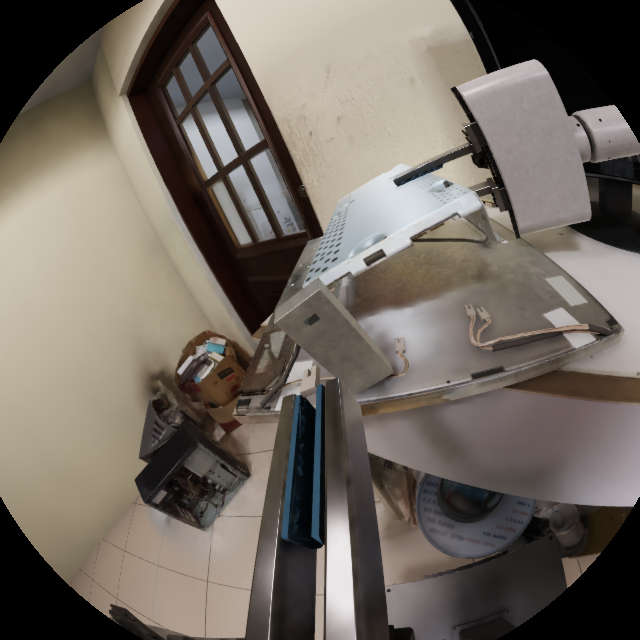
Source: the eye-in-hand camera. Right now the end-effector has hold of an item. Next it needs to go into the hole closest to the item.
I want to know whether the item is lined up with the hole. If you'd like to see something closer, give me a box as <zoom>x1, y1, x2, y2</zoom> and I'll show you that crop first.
<zoom>240, 290, 390, 440</zoom>
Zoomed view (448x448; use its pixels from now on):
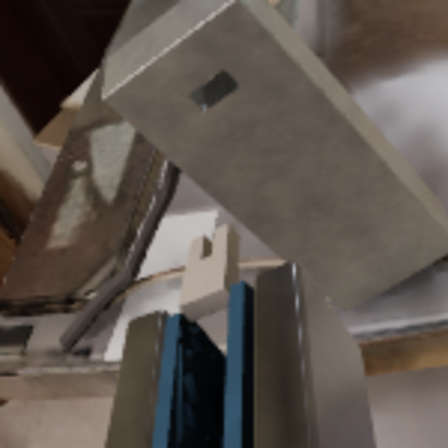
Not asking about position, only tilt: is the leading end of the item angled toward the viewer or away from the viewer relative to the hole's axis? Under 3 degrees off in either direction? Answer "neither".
Away
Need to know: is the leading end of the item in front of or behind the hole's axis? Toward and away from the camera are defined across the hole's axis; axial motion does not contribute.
Behind
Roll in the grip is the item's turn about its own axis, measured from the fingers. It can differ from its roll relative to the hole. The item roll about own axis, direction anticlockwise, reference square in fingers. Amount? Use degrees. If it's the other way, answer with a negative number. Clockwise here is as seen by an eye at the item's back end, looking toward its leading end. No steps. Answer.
3
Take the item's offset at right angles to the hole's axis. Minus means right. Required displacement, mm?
-1 mm
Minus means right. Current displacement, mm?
1 mm
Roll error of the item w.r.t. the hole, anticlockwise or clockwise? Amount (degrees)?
Clockwise, 7 degrees
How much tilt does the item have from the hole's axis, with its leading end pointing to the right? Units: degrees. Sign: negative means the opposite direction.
6
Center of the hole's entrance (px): (214, 91)
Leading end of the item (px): (215, 239)
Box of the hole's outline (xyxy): [187, 69, 240, 111]
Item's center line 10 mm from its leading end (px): (209, 288)
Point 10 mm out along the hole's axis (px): (216, 127)
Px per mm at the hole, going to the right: 6.3
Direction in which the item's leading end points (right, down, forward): [0.05, -0.44, 0.90]
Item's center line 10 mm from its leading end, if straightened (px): (218, 295)
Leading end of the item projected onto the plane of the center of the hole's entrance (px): (208, 118)
